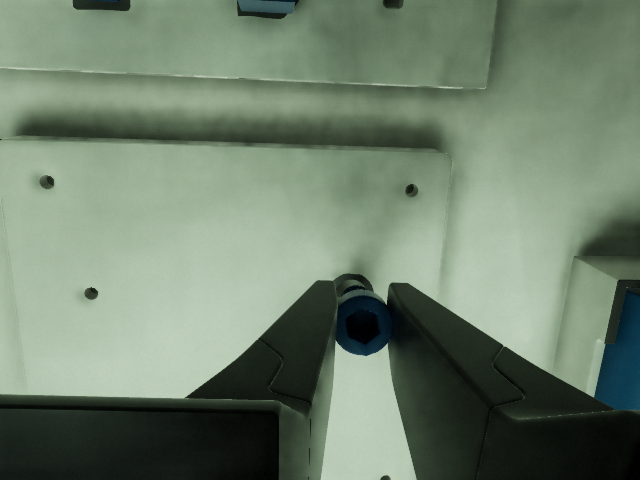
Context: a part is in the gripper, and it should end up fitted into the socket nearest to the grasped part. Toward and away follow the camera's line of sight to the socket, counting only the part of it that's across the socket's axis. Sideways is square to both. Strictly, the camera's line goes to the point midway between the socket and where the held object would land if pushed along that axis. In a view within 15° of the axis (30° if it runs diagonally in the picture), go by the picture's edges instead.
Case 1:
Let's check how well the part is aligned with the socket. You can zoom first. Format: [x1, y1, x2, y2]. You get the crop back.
[270, 250, 410, 390]
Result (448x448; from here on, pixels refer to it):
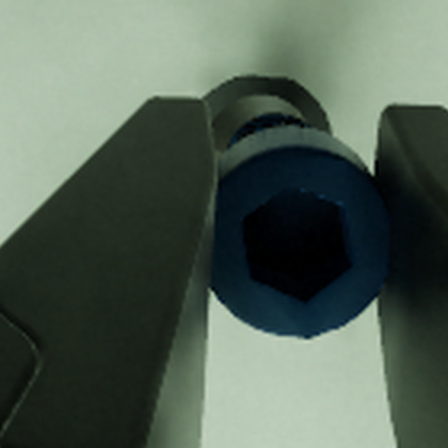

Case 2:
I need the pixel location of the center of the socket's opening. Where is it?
(257, 145)

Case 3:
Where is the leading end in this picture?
(274, 161)

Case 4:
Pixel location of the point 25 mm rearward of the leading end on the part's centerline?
(293, 232)

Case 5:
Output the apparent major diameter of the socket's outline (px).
108 px

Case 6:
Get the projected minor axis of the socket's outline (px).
98 px

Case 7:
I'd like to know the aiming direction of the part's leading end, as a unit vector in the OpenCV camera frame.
[0.02, -0.07, 1.00]

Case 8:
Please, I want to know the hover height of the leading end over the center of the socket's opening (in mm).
5 mm

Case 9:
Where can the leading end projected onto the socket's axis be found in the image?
(267, 169)

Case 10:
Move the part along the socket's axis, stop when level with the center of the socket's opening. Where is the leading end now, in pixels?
(265, 137)

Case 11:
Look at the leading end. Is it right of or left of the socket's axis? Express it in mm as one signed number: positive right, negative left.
1

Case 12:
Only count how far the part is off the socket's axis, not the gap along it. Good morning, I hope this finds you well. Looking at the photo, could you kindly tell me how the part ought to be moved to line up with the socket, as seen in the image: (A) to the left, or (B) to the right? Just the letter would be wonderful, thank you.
A

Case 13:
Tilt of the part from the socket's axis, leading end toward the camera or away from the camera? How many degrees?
Away, 14 deg

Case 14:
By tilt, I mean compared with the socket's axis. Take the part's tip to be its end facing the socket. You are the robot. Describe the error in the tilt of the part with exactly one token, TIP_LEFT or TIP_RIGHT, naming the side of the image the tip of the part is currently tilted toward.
TIP_RIGHT

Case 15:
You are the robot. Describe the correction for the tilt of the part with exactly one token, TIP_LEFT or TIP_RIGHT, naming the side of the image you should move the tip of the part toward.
TIP_LEFT
